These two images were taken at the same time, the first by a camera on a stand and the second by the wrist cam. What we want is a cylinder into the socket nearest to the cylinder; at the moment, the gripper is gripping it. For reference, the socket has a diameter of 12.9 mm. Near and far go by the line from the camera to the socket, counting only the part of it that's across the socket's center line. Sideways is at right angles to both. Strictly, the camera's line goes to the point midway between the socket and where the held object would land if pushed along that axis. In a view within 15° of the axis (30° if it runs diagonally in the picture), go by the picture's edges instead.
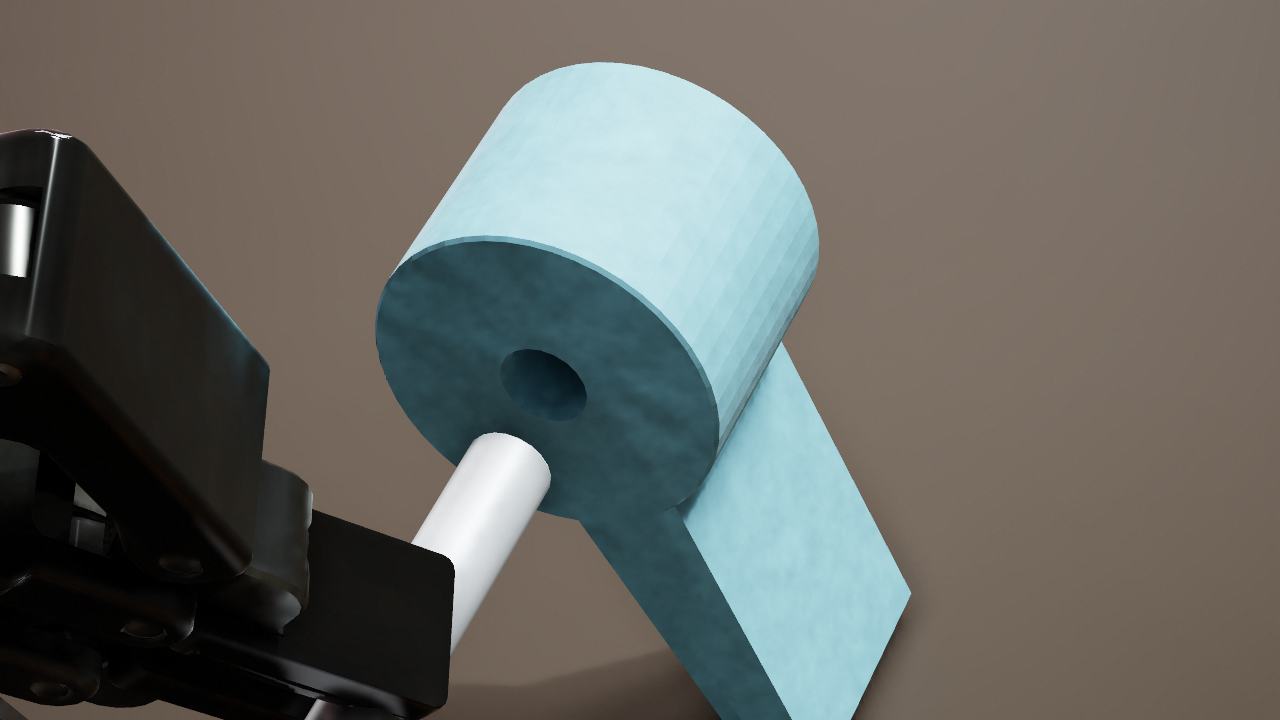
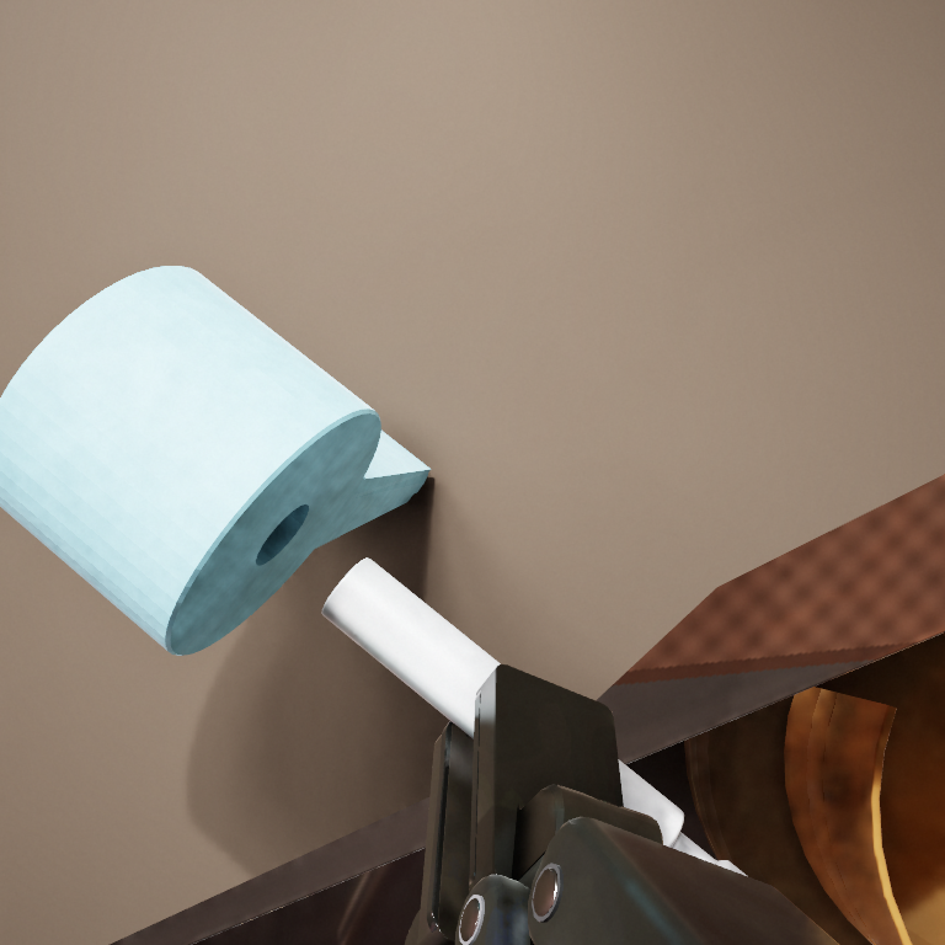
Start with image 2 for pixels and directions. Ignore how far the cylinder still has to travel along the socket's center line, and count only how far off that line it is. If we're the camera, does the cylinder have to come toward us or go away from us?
toward us
